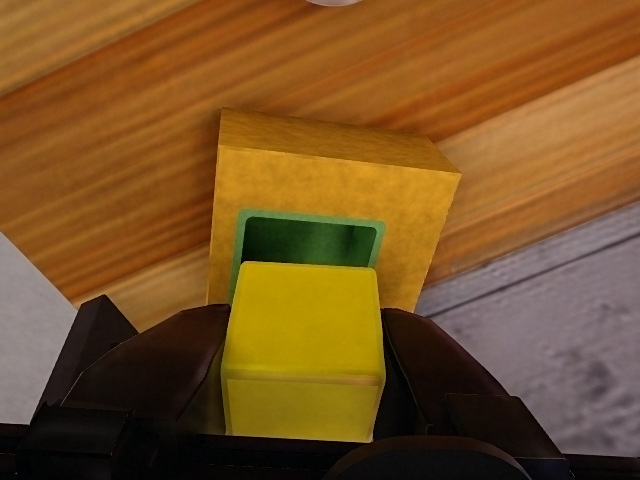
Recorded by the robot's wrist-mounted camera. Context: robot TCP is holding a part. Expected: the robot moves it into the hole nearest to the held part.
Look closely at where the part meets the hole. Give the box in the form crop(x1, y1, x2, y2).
crop(180, 140, 510, 470)
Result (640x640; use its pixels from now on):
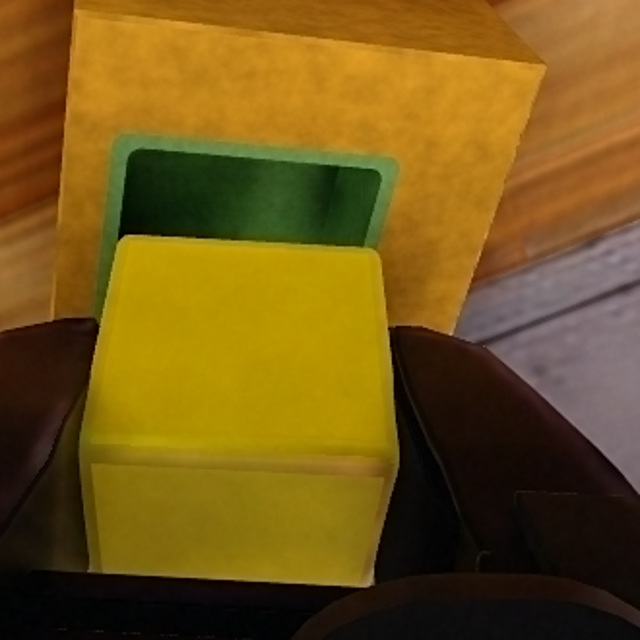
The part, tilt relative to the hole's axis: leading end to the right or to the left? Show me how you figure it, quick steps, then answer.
Leading end at (245, 319)
20 mm back along its center line: (238, 457)
If it were straight, that would be at (267, 439)
The difference has a component of 32.3 px to the left
At about 9.36 px/mm, that's 32.3 / 9.36 = 3.5 mm
Its rear end leans asin(3.5 / 20) = 10° that way, so its leading end points to the right
Answer: Right
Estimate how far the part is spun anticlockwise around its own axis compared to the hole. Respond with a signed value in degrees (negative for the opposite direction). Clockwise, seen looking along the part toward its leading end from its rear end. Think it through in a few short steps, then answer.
Across its leading end, its midline runs from (123, 313) to (365, 326)
Matched to the hole, that would run from (124, 302) to (362, 336)
So it's rolled about 7° anticlockwise
Answer: 7
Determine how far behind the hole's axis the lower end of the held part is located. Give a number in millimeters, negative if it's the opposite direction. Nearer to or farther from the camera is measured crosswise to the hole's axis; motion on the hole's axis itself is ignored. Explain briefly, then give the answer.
Leading end at (245, 319), hole at (239, 262)
Gap along the axis ≈ 9.2 mm
Pushed straight in, it lands at (236, 275)
Its miss has a component of 13.1 px away from the viewer
Scale that way ≈ 6.09 px/mm
Offset = 13.1 / 6.09 = 2.2 mm
Answer: 2.2
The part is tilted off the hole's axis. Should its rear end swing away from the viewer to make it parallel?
No
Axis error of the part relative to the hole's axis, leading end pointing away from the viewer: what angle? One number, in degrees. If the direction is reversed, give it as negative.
-7
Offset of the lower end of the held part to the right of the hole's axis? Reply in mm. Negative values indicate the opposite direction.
-0.7
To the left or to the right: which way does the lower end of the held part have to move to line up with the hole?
Right
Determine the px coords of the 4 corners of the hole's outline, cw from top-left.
(128, 147), (384, 169), (332, 357), (105, 347)
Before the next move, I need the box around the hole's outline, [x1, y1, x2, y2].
[105, 147, 384, 357]
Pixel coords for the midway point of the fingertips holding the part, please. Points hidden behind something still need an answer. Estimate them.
(240, 396)
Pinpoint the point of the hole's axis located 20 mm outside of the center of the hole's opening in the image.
(260, 364)
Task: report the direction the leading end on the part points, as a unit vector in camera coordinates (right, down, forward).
[0.02, -0.64, 0.77]
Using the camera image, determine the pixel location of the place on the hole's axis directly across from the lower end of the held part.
(248, 305)
